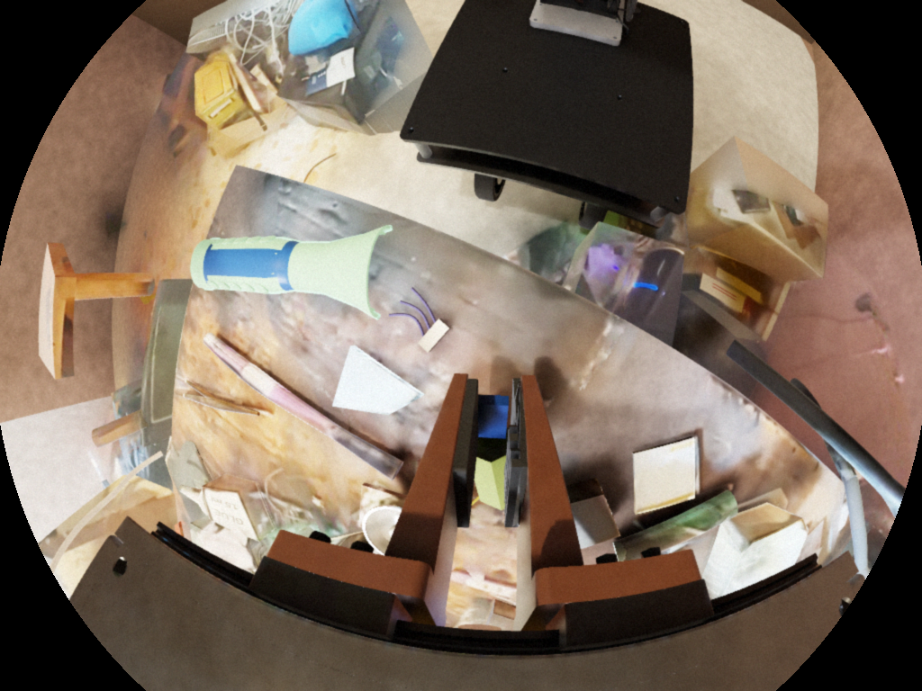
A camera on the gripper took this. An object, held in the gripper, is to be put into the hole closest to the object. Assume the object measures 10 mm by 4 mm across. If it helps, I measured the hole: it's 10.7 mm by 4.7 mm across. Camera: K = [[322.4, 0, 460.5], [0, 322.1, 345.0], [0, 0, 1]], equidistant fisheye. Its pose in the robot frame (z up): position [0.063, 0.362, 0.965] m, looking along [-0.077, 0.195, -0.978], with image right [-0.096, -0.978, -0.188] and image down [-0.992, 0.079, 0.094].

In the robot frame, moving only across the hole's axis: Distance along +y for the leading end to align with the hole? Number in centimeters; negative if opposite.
0.0
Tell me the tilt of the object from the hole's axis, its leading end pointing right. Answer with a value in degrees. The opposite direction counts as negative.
-7
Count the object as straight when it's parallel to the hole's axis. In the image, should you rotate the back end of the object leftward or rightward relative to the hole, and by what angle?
Leftward, 7°
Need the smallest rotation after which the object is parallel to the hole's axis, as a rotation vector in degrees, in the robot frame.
[-4, 12, 9]
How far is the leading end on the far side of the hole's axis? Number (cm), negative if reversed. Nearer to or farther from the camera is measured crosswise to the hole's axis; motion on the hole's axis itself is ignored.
0.2
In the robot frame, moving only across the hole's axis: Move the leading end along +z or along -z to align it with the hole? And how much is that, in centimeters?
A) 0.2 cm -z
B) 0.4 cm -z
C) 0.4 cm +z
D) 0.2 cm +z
D
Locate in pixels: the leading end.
(491, 433)
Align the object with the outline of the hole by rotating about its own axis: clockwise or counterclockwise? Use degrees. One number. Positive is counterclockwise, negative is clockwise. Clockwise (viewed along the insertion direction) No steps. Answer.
2
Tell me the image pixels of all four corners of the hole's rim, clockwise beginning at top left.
(477, 438), (507, 436), (507, 445), (476, 447)
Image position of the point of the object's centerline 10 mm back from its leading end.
(491, 415)
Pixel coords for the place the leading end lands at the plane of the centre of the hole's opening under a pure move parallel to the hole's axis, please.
(492, 438)
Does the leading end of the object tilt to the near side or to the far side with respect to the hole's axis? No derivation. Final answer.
Far side
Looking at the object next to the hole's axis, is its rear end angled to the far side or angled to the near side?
Near side
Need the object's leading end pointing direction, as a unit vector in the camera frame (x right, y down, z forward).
[0.06, 0.77, 0.64]
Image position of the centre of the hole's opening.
(492, 441)
